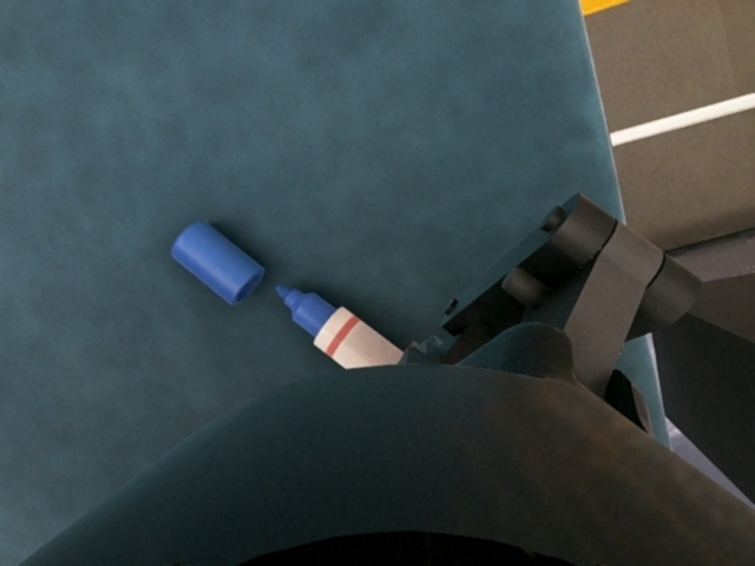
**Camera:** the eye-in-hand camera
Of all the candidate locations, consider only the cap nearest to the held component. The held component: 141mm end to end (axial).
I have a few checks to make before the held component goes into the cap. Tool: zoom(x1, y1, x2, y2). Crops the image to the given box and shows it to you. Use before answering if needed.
zoom(210, 240, 340, 370)
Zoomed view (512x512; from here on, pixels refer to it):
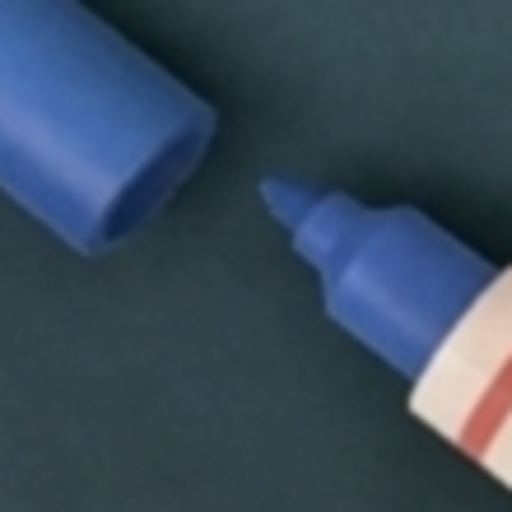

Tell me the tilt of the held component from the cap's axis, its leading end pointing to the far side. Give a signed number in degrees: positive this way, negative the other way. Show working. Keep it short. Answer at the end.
If it were straight, the held component would be seen about 80° from end-on
It's seen about 73° from end-on
Its back end leans 80 - 73 = 7° to the near side, so its leading end points to the far side
So: 7

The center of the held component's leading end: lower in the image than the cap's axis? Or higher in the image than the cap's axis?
Higher

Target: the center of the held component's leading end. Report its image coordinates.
(264, 179)

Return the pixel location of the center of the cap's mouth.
(154, 185)

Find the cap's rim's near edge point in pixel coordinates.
(140, 176)

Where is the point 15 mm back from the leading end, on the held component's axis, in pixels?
(382, 269)

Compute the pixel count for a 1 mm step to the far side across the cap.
2.2

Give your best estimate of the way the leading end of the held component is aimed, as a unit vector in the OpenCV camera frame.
[-0.80, -0.59, 0.13]

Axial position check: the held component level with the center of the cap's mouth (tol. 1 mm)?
No

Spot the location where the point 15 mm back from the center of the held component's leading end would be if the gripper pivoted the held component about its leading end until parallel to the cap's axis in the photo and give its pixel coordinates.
(382, 274)

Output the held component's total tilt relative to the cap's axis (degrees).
7
